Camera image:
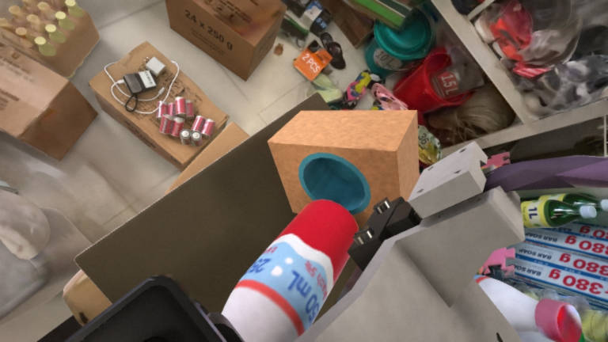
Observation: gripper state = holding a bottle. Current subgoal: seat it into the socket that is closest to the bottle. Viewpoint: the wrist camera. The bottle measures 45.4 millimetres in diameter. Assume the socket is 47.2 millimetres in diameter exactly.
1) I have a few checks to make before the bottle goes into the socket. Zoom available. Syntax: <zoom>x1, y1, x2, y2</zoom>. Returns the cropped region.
<zoom>160, 42, 460, 342</zoom>
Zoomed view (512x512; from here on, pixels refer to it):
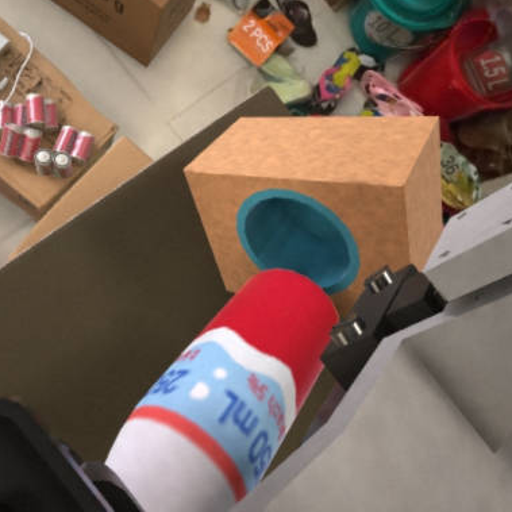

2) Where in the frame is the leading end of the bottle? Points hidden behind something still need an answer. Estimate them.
(292, 309)

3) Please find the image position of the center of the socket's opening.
(294, 245)

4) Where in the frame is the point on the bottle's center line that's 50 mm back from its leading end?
(234, 391)

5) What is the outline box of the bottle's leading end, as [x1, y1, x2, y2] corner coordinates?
[249, 266, 340, 349]

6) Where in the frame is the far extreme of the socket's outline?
(276, 275)

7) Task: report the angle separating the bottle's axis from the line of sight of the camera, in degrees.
46 deg

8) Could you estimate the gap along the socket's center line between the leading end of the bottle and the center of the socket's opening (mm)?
10 mm

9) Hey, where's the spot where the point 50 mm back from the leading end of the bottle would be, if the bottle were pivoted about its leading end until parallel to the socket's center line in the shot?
(235, 404)

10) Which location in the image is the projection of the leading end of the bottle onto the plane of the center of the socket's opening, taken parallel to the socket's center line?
(301, 294)

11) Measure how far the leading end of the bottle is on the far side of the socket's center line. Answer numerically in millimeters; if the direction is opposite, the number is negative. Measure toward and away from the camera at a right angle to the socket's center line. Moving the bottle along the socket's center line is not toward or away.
25

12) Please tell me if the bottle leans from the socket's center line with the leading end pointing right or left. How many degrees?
Right, 4 deg

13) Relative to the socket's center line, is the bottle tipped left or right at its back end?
Left

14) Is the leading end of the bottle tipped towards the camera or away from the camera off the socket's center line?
Away

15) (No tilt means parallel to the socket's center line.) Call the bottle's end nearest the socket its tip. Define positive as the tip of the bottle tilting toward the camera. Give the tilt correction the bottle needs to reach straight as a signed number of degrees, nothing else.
8
